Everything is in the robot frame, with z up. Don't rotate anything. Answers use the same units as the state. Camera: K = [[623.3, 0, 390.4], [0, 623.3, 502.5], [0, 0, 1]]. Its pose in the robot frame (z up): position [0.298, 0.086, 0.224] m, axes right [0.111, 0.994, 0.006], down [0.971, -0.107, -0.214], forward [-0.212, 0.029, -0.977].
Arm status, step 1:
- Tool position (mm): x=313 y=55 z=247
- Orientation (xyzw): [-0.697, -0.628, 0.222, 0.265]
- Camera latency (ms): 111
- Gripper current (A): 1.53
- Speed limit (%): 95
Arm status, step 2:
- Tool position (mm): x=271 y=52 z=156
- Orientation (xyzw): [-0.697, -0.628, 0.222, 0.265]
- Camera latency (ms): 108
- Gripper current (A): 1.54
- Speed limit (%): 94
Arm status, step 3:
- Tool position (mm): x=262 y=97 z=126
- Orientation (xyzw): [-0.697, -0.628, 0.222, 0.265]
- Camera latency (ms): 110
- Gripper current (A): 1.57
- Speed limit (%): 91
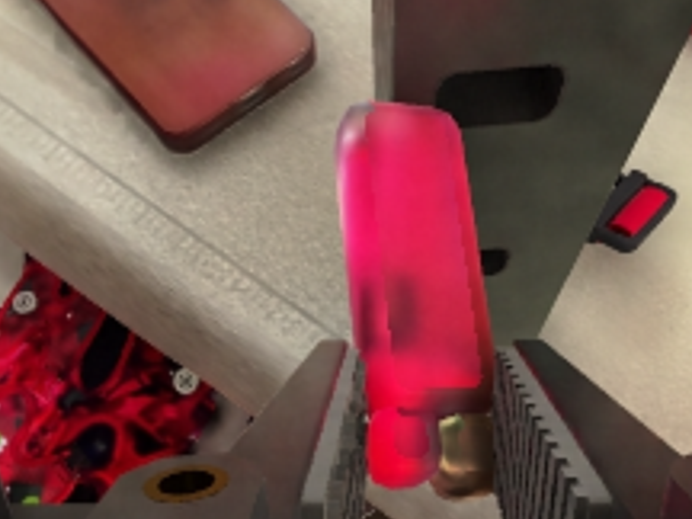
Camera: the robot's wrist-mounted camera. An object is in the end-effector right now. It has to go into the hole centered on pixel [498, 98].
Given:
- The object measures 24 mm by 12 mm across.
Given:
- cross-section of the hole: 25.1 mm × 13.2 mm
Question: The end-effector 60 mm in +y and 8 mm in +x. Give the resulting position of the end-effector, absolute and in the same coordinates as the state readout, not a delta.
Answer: x=270 y=157 z=126
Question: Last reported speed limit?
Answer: 91%
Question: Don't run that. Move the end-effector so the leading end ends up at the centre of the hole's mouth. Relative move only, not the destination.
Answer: x=-5 y=22 z=-3
